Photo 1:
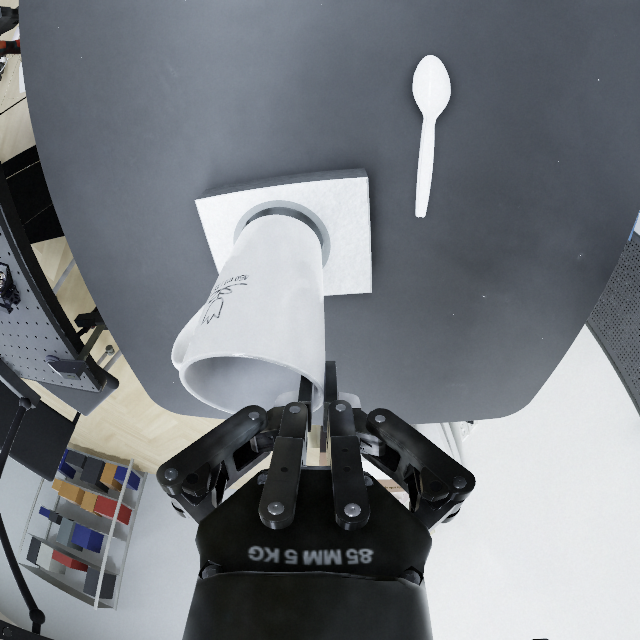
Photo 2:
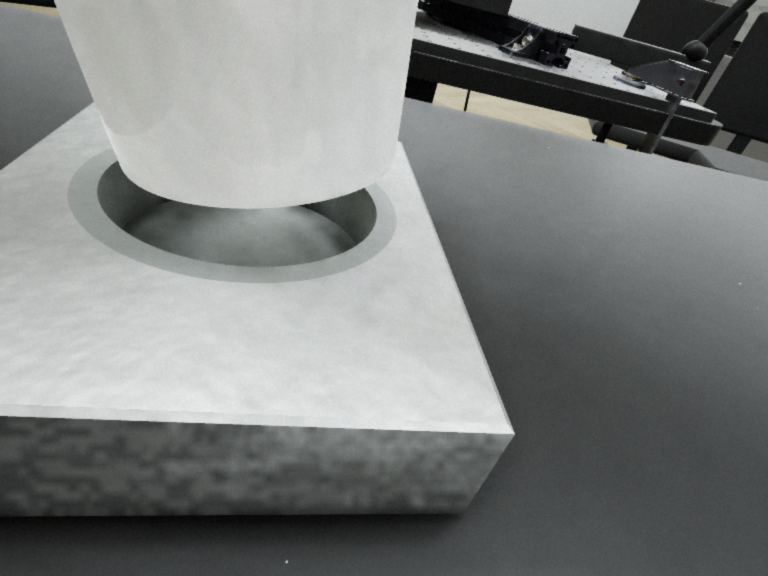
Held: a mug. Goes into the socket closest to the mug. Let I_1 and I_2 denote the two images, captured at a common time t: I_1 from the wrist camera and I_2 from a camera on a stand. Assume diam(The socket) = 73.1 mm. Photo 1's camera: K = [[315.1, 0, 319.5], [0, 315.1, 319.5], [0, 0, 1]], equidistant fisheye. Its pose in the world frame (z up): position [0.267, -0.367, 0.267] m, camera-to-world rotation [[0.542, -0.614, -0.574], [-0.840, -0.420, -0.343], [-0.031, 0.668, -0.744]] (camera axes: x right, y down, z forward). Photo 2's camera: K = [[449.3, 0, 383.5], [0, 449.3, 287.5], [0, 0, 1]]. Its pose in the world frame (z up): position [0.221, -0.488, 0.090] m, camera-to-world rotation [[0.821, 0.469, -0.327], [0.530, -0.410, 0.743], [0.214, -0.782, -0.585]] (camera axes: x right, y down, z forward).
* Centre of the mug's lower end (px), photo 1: [279, 249]
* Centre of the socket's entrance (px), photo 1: [281, 246]
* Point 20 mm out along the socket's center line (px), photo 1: [277, 258]
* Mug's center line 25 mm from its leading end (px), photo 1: [275, 269]
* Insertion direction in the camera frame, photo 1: [0.03, -0.67, 0.74]
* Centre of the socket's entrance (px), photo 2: [249, 190]
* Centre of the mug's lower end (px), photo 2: [266, 153]
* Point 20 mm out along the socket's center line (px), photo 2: [252, 119]
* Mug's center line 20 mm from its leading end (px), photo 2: [257, 71]
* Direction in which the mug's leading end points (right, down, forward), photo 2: [-0.05, 0.81, 0.59]
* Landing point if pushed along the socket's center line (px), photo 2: [263, 194]
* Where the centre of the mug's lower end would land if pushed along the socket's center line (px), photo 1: [281, 242]
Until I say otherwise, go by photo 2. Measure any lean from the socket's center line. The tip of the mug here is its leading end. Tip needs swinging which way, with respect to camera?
Away from the camera.
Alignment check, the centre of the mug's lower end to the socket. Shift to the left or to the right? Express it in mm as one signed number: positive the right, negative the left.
-4
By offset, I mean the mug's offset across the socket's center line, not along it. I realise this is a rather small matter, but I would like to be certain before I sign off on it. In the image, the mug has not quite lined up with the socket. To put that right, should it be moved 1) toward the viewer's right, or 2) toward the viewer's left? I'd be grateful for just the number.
2
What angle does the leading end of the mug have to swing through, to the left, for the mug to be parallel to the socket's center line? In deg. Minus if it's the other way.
9
